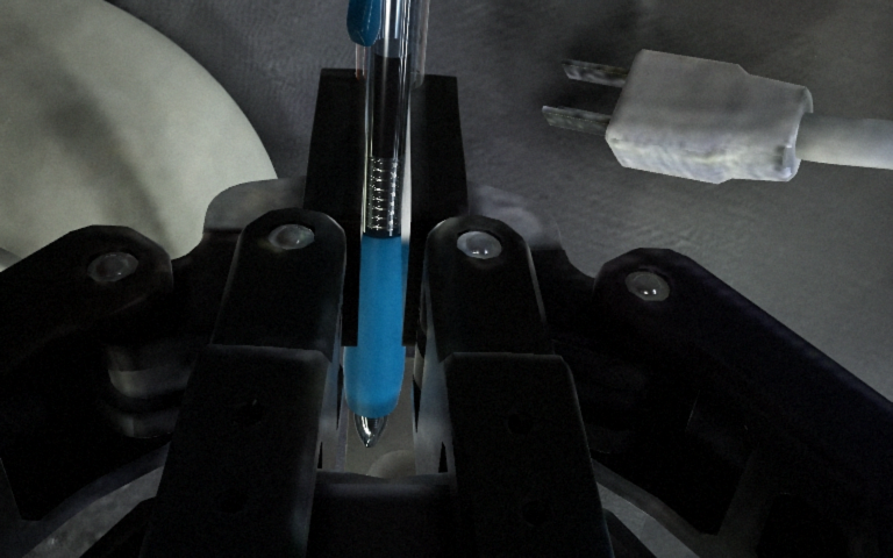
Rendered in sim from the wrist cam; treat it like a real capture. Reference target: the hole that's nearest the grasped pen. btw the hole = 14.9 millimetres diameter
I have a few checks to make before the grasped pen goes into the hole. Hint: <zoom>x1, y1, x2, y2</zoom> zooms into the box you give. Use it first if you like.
<zoom>230, 268, 520, 558</zoom>
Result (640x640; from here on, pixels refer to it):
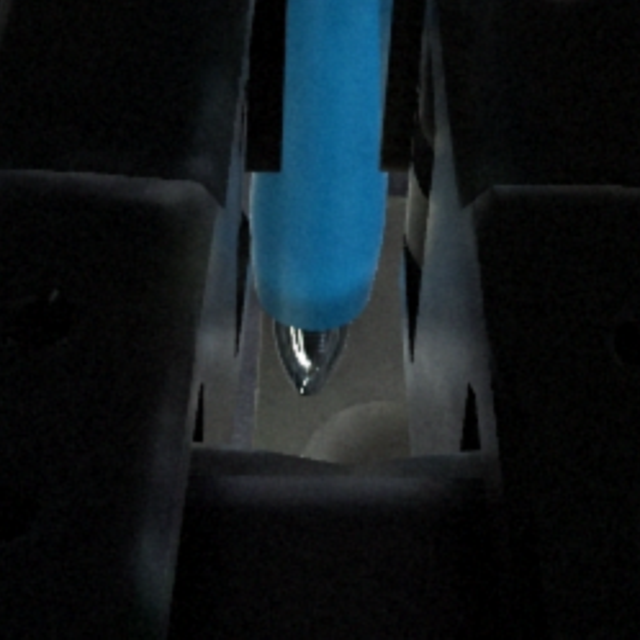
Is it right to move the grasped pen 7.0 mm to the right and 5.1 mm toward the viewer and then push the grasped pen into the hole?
Not yet. Swing the grasped pen's rear end 6° toward the viewer, pivoting on its leading end. Then make that move, and guide it straight in.
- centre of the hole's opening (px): (384, 472)
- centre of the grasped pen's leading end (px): (308, 383)
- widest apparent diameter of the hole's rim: 169 px
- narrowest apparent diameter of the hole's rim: 145 px
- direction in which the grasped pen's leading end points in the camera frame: [-0.08, 0.76, 0.64]
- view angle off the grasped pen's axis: 40°
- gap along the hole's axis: 5.9 mm
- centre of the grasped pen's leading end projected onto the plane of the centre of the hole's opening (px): (307, 421)
